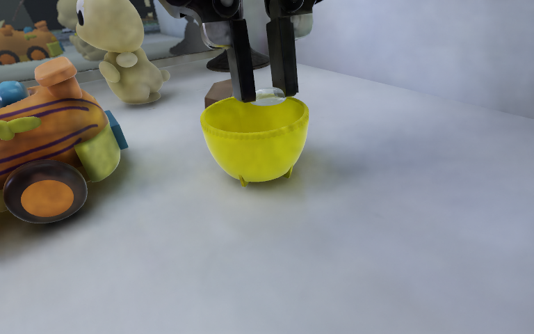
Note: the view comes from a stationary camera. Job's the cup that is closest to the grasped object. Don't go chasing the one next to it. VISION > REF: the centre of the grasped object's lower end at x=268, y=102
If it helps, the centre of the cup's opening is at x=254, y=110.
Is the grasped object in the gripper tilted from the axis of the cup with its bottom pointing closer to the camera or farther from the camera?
closer
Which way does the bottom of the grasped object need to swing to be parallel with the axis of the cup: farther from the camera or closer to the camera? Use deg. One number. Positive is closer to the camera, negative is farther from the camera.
-6
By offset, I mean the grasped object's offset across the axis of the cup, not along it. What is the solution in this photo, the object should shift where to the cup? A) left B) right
A
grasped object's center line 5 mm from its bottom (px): x=267, y=92
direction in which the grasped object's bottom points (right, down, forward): [0.08, 0.89, 0.45]
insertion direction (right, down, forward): [0.06, 0.84, 0.55]
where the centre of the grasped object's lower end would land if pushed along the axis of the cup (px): x=268, y=108
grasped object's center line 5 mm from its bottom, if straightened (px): x=267, y=92
